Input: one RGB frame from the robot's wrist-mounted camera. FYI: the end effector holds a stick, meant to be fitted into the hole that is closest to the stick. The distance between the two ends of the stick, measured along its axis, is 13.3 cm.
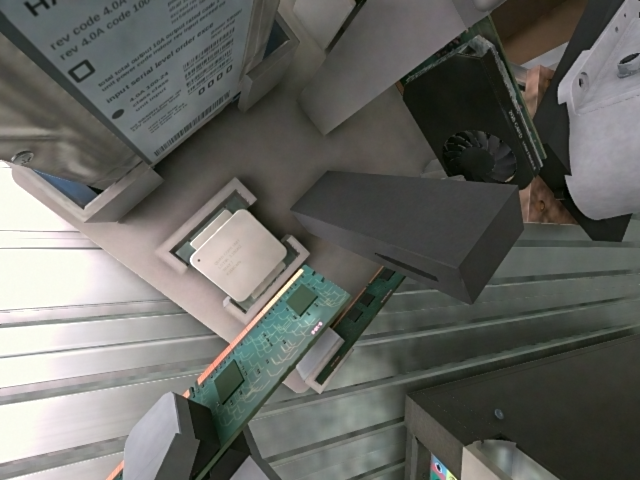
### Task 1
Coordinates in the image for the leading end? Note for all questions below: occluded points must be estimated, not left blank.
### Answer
(326, 278)
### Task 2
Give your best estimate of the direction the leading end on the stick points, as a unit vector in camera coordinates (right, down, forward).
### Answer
[0.67, -0.71, 0.22]
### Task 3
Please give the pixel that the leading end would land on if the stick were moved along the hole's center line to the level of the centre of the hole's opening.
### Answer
(369, 228)
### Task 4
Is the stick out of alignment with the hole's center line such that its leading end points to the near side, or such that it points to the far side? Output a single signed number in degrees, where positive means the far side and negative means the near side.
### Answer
0
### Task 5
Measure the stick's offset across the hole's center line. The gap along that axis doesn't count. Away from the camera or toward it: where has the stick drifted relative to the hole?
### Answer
Toward it
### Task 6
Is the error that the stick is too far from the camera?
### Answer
No
